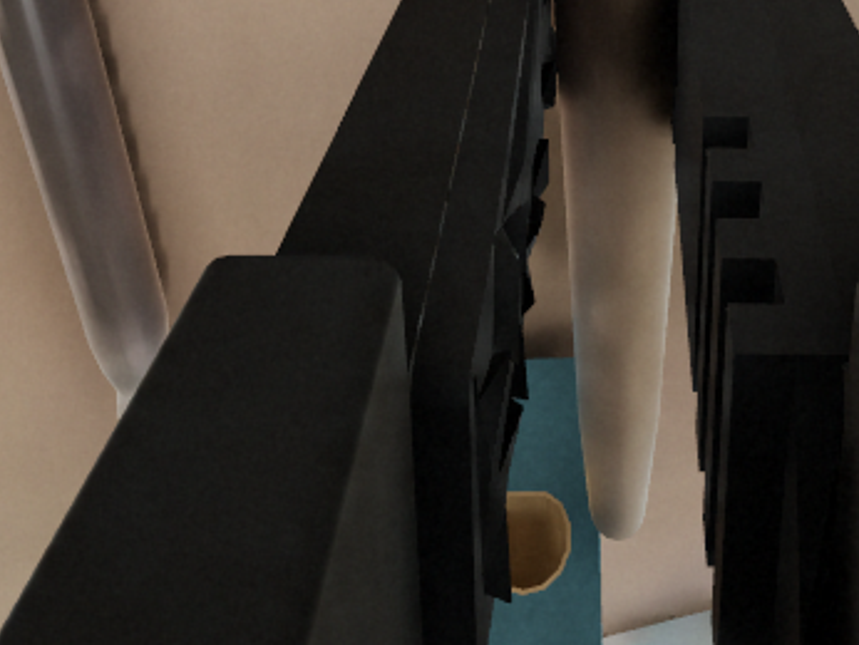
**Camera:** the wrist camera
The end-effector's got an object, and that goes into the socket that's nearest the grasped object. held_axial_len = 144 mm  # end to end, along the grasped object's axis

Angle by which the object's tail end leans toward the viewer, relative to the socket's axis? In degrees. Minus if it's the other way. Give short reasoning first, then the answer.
If it were straight, the object would be seen about 27° from end-on
It's seen about 22° from end-on
Its tail end leans 27 - 22 = 5° toward the viewer, so its leading end points away from the viewer
Answer: 5
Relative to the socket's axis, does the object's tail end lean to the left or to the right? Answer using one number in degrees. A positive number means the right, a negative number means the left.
-1
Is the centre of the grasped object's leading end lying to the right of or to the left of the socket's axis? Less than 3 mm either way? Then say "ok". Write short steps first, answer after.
Leading end at (617, 513), socket at (524, 538)
Gap along the axis ≈ 4.0 mm
Pushed straight in, it lands at (617, 534)
Its miss has a component of 92.7 px to the right
Scale that way ≈ 9.58 px/mm
Offset = 92.7 / 9.58 = 9.7 mm
Answer: right
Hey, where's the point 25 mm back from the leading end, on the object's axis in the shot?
(618, 385)
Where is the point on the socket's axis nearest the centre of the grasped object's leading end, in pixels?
(523, 516)
